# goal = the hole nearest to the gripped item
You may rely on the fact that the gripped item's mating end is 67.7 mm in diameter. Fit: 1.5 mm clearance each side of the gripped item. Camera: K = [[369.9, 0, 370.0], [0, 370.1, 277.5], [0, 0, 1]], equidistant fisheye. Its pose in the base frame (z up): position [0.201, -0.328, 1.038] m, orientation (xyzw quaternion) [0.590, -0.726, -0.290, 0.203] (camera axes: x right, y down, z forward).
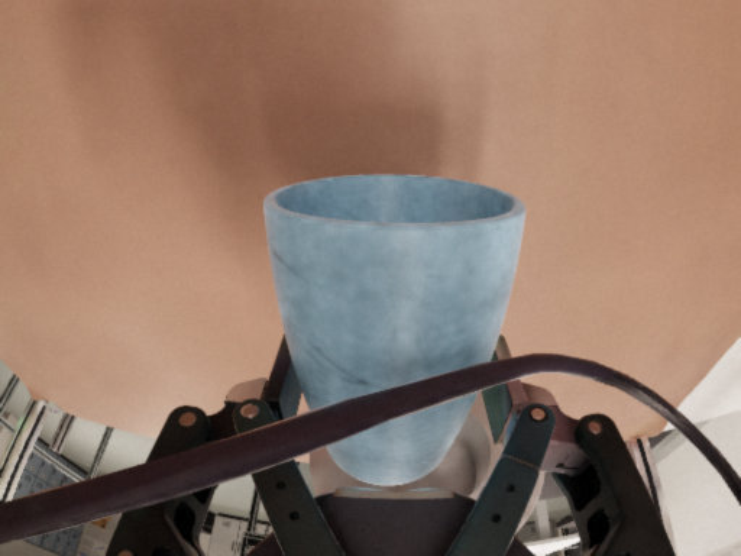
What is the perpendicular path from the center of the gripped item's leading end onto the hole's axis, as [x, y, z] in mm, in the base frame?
[-5.3, -25.4, -14.9]

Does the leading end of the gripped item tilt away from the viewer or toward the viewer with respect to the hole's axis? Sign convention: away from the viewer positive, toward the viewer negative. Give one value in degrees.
-17

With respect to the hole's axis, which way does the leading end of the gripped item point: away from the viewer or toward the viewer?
toward

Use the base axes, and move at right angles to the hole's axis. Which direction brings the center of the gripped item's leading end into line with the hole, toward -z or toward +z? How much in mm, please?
-z, 14.9 mm

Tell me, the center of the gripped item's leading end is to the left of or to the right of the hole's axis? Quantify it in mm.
left, 22.7 mm

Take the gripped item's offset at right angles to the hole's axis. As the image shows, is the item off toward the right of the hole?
No

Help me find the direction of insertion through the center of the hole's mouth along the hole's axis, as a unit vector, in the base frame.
[-0.98, 0.20, 0.00]

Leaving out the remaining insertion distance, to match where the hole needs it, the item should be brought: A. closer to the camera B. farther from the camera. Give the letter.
B

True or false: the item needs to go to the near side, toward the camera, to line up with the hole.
False

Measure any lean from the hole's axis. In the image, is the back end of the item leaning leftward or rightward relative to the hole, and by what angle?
Leftward, 3°

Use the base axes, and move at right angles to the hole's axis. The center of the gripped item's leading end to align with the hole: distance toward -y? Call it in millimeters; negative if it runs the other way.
25.4

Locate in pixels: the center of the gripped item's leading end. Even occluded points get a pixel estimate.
(387, 439)

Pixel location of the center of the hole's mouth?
(431, 449)

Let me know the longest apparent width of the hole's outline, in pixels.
121 px

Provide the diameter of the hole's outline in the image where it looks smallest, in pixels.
109 px

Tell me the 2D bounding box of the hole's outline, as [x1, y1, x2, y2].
[369, 398, 490, 507]

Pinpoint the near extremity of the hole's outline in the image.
(420, 507)

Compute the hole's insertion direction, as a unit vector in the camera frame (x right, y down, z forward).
[0.02, 0.75, 0.66]

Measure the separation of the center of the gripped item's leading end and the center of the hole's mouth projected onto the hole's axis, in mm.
48.9 mm

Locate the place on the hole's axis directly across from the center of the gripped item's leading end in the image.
(443, 410)

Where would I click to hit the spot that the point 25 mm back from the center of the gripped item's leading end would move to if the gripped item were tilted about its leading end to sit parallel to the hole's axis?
(388, 413)

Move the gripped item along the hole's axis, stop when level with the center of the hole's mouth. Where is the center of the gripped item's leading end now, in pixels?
(385, 473)
